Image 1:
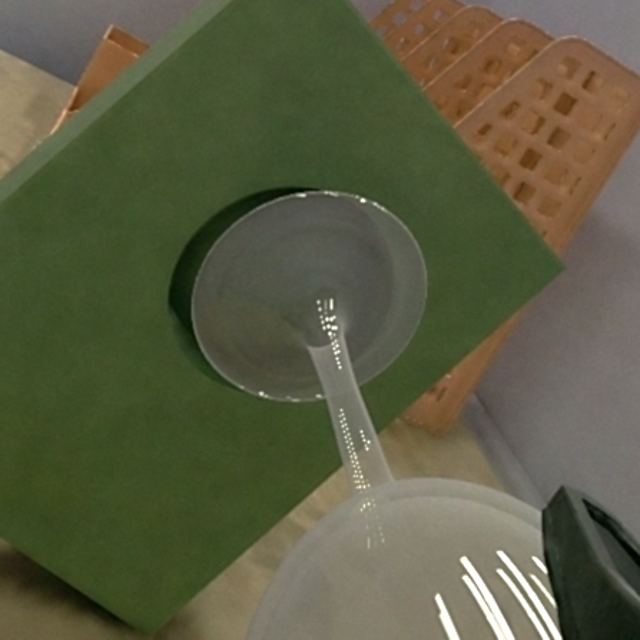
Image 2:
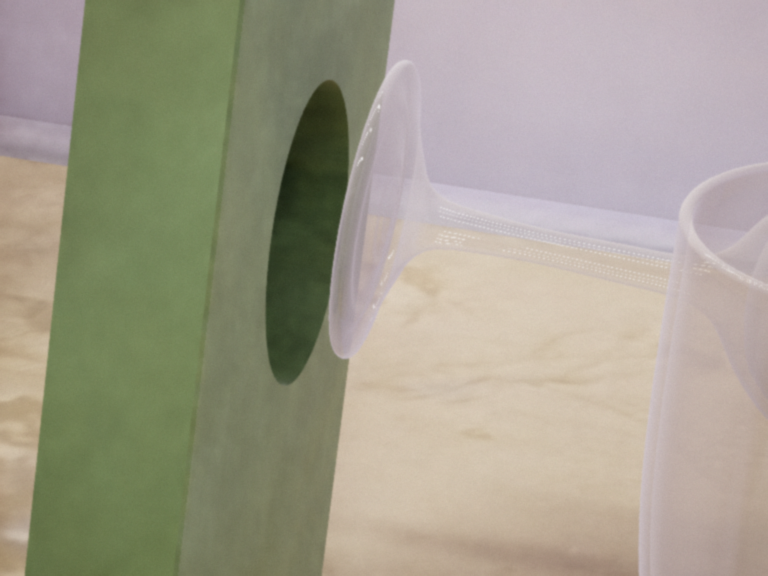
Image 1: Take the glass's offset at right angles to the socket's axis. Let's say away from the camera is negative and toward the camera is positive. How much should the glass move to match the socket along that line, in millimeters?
-4 mm
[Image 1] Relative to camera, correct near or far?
Far
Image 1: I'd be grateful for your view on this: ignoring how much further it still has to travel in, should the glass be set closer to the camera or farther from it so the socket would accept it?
farther
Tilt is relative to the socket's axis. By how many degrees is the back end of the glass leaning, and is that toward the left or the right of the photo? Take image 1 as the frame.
3°, toward the left.
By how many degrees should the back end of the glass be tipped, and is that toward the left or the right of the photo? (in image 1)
3°, toward the right.
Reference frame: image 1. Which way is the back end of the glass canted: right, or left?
It's canted left.
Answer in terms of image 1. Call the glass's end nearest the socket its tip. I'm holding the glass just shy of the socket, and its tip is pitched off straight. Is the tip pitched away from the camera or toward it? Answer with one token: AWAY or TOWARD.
TOWARD
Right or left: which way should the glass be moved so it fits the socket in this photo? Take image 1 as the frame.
left
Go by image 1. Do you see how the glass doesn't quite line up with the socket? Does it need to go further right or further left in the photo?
It needs to go further left.
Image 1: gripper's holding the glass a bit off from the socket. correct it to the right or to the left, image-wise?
to the left
